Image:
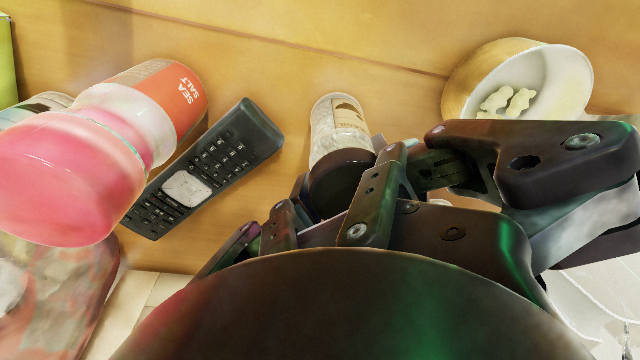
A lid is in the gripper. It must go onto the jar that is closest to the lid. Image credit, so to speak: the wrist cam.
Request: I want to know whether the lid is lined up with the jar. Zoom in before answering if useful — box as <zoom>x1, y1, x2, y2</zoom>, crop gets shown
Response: <zoom>280, 110, 420, 250</zoom>
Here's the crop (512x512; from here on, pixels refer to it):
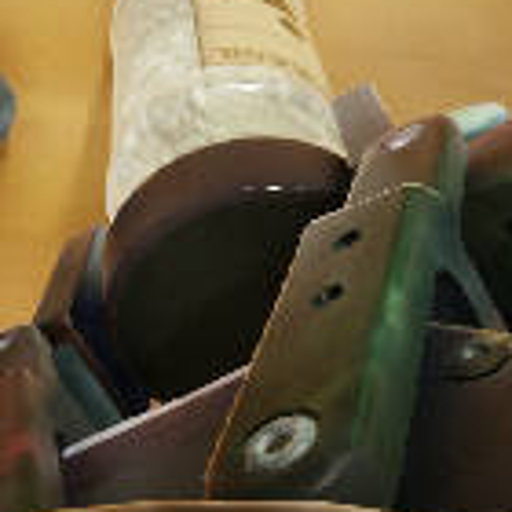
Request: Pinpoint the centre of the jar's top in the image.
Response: [234, 202]
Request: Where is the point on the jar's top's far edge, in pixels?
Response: [251, 298]
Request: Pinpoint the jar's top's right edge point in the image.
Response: [362, 180]
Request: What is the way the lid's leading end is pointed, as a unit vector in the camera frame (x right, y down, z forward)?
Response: [-0.05, -0.61, 0.79]
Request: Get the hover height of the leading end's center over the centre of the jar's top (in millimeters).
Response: 22 mm
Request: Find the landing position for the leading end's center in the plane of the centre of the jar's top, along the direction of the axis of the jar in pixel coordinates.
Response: [235, 185]
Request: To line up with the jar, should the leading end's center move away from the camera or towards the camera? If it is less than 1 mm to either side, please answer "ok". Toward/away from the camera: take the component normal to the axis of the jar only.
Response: away
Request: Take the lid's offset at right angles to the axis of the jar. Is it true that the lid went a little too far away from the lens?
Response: No
